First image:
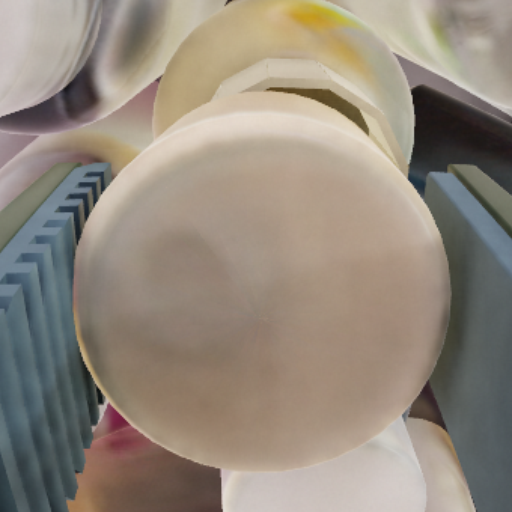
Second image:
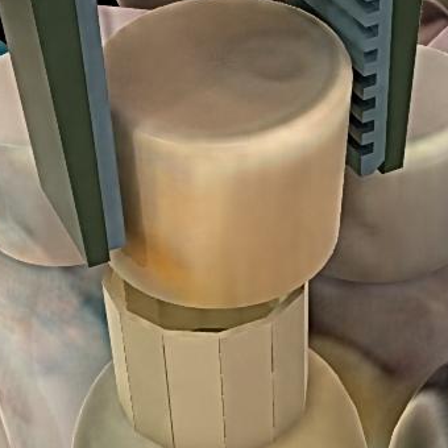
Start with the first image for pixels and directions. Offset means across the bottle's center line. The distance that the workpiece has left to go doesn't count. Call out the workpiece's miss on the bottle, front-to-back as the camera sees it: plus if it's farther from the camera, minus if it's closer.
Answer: +4 mm
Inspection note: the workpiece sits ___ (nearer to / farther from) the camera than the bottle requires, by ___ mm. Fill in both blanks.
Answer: Farther from, 4 mm
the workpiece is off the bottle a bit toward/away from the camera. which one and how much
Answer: away, 4 mm
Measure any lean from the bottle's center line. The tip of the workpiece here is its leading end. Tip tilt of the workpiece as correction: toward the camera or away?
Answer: As correction, the tip should be tilted 5° toward the camera.
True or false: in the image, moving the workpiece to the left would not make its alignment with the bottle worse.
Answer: False
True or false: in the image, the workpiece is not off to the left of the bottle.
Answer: False
